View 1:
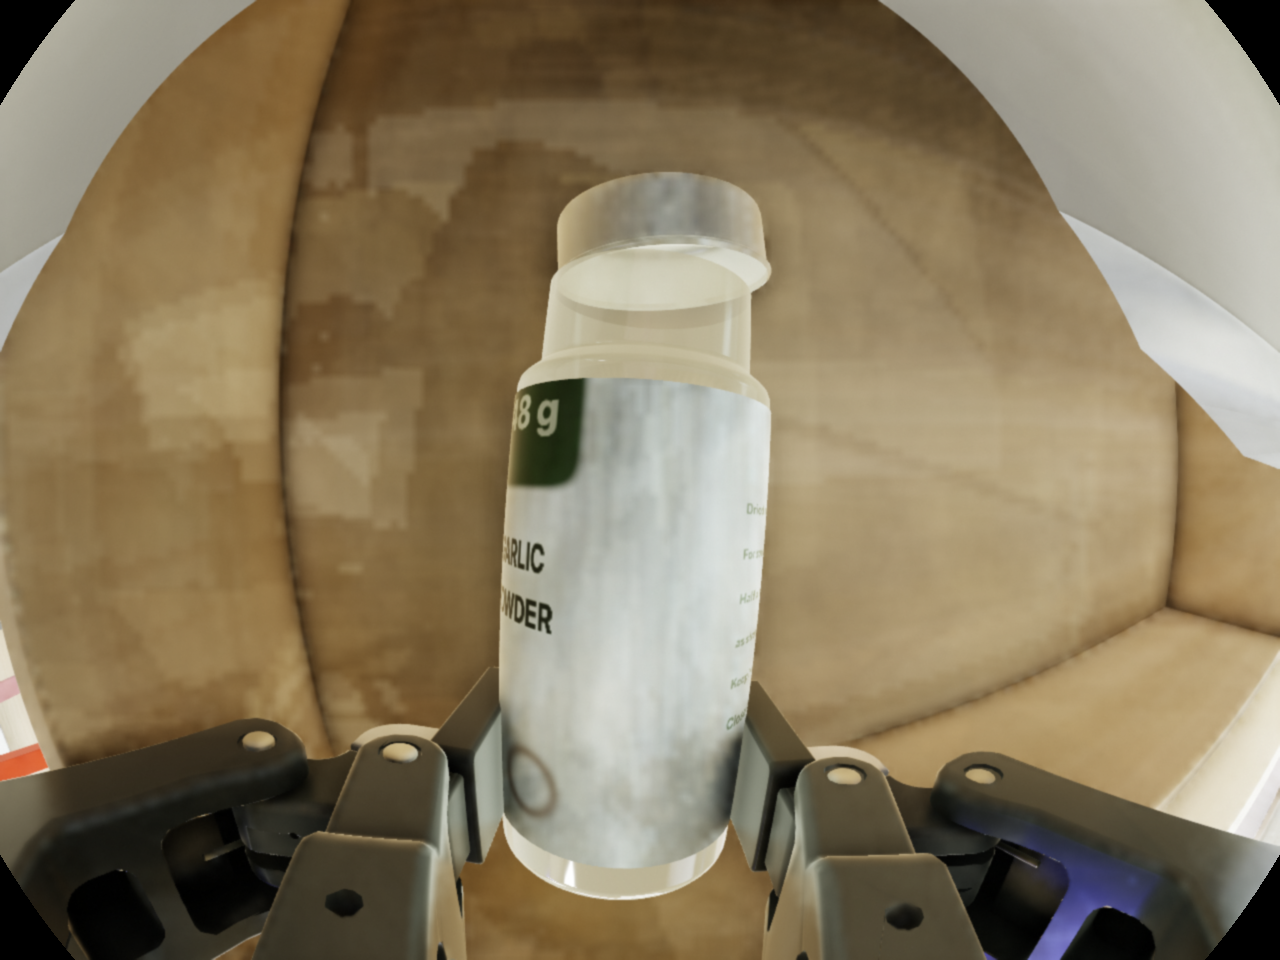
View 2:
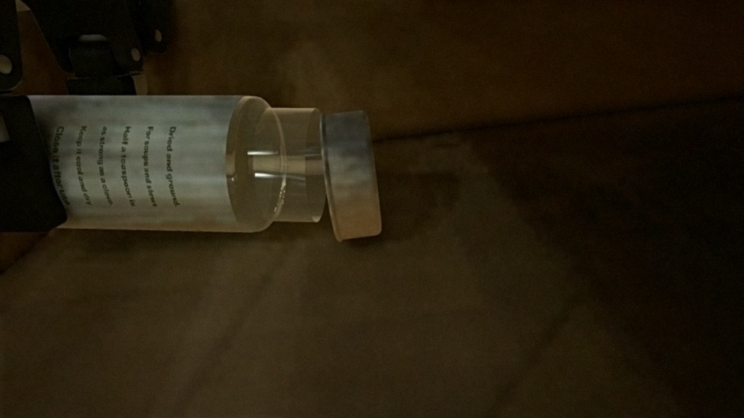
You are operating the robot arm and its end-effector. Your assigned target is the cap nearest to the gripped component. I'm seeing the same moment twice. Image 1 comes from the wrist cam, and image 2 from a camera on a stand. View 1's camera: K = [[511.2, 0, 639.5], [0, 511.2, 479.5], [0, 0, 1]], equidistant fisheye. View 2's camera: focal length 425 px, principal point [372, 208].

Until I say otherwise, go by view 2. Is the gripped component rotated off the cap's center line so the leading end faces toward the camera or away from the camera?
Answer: Toward

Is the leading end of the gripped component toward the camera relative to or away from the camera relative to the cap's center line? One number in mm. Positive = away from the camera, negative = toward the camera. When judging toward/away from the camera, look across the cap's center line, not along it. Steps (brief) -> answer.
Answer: View 2: leading end at [317, 165], cap at [331, 178]
View 1: leading end at [650, 295], cap at [663, 282]
Let g be the gap along the axis, d the offset away from view 2's camera, and s the offset downward in view 2
s ≈ -4.4 mm
In view 2 it looks 3.7 mm out along the axis: 1.0 g - 0.08 d = 3.7
In view 1 it looks -2.5 mm across the axis (right is positive): -0.98 d + 0.19 s = -2.5
Solving: g = 3.8 mm, d = 1.7 mm
Answer: 1.7

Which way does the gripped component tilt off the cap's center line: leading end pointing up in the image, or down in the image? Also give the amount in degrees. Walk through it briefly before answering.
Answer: Leading end at [317, 165]
50 mm back along its center line: [166, 164]
If it were straight, that would be at [161, 185]
The difference has a component of 21.2 px up in the image
At about 3.13 px/mm, that's 21.2 / 3.13 = 6.8 mm
Its tail end leans asin(6.8 / 50) = 8° that way, so its leading end points down in the image
Answer: Down, 8°
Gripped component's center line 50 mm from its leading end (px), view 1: [631, 579]
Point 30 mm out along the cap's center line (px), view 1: [673, 440]
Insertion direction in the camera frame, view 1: [-0.05, -1.00, -0.06]
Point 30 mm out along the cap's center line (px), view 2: [236, 190]
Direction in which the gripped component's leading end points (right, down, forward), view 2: [1.00, 0.02, -0.07]
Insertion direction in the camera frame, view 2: [0.99, -0.13, 0.01]
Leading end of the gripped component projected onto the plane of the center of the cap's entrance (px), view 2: [329, 164]
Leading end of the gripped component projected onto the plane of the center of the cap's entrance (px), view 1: [649, 276]
